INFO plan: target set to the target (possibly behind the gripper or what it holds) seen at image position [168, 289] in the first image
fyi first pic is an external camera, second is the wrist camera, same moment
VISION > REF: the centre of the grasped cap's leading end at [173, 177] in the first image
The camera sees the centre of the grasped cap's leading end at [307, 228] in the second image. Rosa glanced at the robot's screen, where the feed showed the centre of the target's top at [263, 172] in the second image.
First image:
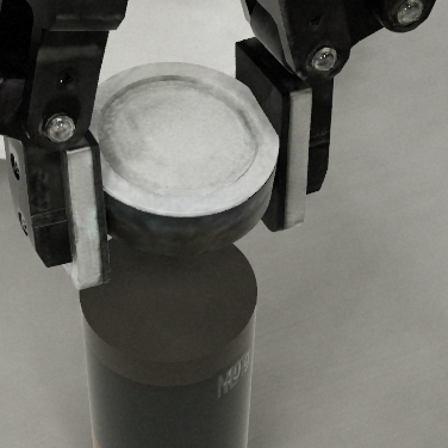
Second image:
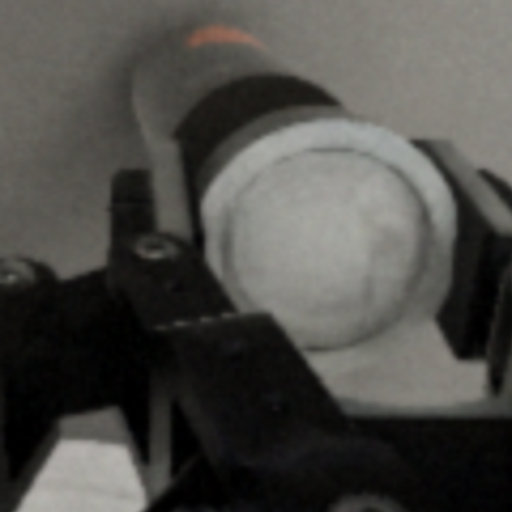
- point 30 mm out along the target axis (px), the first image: [167, 200]
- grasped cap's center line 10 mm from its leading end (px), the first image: [176, 144]
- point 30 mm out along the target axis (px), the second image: [299, 221]
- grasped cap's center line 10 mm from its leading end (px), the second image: [320, 247]
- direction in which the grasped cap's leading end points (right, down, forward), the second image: [0.02, -0.27, 0.96]
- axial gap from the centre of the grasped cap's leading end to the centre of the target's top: 38.1 mm
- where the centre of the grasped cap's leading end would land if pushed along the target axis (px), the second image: [260, 165]
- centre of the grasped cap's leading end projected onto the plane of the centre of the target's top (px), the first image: [174, 293]
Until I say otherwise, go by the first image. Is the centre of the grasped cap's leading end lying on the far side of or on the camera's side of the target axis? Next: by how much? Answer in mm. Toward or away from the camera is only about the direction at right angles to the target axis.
1.1 mm to the camera's side
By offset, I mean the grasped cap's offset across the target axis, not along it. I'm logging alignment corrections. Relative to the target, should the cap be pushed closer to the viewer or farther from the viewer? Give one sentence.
It should be pushed farther from the viewer.
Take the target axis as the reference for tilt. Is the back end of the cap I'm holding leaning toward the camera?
Yes.
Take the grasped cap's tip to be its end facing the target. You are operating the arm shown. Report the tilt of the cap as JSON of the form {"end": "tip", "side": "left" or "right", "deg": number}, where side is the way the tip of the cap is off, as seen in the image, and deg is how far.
{"end": "tip", "side": "left", "deg": 4}
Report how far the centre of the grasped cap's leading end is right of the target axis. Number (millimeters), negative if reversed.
1.2
